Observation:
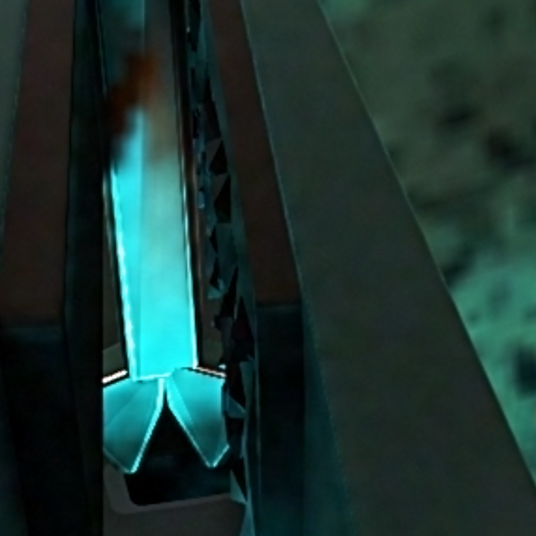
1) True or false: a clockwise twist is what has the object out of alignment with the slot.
True
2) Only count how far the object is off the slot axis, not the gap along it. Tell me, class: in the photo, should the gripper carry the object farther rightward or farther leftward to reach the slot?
It should carry it farther rightward.
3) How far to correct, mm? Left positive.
-4 mm
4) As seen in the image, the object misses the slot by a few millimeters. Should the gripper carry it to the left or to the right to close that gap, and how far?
To the right, 4 mm
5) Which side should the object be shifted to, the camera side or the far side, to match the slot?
The camera side, 2 mm.
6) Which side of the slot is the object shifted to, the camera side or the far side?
The far side, 2 mm.
